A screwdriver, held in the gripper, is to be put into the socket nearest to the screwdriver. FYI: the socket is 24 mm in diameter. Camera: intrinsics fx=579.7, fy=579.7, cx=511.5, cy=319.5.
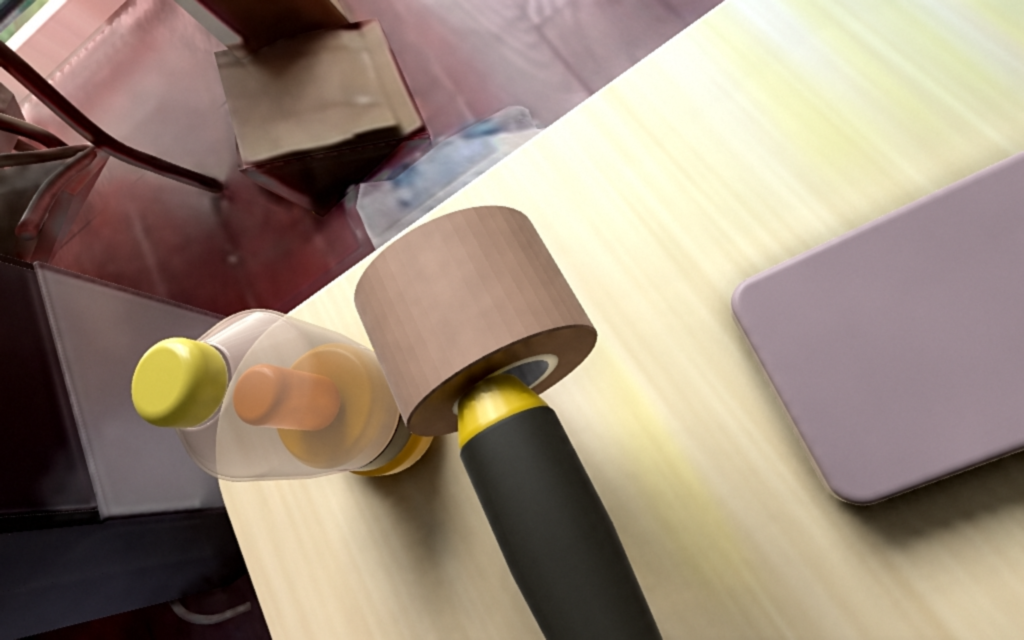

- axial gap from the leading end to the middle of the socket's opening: 0.6 mm
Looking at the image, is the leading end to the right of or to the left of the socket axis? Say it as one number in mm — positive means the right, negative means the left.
-4.6
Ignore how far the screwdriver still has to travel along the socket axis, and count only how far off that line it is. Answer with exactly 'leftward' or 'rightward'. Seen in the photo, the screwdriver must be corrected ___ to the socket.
rightward
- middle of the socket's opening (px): [506, 385]
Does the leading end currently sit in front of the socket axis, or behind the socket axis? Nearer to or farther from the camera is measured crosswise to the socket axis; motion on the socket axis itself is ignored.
in front
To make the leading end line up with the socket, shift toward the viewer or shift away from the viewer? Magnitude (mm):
away, 12.5 mm
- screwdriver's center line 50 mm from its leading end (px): [588, 602]
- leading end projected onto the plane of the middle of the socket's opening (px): [482, 381]
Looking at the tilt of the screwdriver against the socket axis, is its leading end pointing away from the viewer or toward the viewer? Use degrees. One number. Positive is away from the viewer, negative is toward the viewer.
0
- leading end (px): [483, 383]
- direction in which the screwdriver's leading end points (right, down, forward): [-0.43, -0.82, 0.36]
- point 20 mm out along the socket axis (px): [543, 458]
